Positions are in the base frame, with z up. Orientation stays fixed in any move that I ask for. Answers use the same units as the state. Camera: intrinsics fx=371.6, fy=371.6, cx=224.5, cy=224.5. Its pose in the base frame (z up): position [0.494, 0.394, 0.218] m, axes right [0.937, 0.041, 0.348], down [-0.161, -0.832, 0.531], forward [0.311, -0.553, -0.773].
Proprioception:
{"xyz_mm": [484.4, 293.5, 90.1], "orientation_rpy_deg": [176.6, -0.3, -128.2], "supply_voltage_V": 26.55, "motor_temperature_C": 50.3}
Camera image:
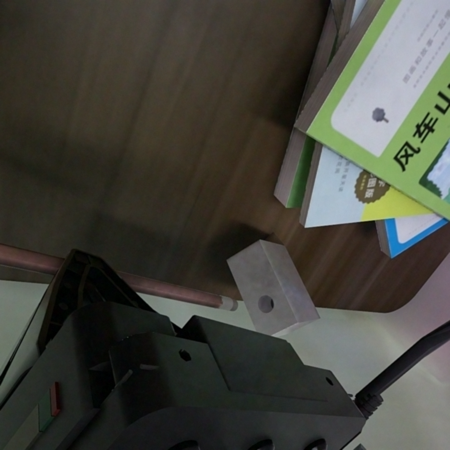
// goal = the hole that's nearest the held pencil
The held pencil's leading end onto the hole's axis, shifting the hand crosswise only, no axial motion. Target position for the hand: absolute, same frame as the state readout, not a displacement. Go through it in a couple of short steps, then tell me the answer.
Now at [484.4, 293.5, 90.1]
Move by [3.4, 2.0, 3.5]
x: 484.4 + 3.4 = 487.8
y: 293.5 + 2.0 = 295.5
z: 90.1 + 3.5 = 93.6
=> [487.8, 295.5, 93.6]
